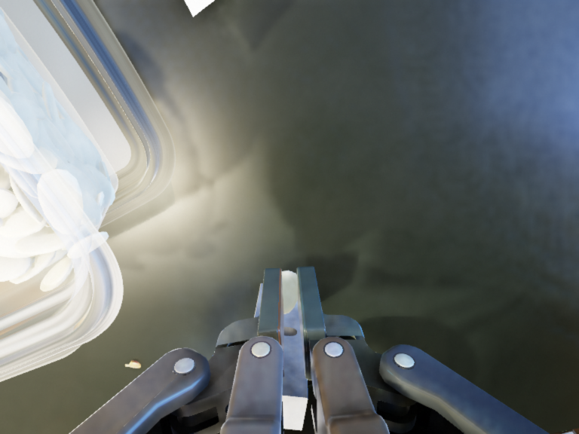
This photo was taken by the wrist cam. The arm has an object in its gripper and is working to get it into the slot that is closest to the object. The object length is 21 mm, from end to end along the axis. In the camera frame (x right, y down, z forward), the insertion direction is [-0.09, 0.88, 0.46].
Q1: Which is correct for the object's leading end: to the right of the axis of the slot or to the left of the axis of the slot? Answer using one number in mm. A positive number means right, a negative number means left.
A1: +0.1
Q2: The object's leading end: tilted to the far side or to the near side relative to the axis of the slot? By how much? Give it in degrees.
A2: Near side, 6.5 deg
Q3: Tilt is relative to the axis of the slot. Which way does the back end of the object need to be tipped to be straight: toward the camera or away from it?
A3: The back end needs to be tipped toward the camera.
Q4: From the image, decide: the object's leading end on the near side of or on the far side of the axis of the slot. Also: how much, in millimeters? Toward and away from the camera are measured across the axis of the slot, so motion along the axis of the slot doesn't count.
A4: Far side, 0.8 mm
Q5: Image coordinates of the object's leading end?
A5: (283, 313)
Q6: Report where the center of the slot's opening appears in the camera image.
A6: (281, 330)
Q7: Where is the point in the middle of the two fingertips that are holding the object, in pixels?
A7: (286, 290)
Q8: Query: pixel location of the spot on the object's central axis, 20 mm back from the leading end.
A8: (288, 272)
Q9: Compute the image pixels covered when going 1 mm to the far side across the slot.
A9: 1.8
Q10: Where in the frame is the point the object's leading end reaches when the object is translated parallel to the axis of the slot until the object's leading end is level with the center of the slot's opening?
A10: (281, 329)
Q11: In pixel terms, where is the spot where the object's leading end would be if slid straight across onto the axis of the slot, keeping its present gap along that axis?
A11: (282, 315)
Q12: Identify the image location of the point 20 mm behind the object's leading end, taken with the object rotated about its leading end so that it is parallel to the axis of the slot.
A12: (287, 275)
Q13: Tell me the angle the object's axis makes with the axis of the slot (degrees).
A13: 6.5 deg
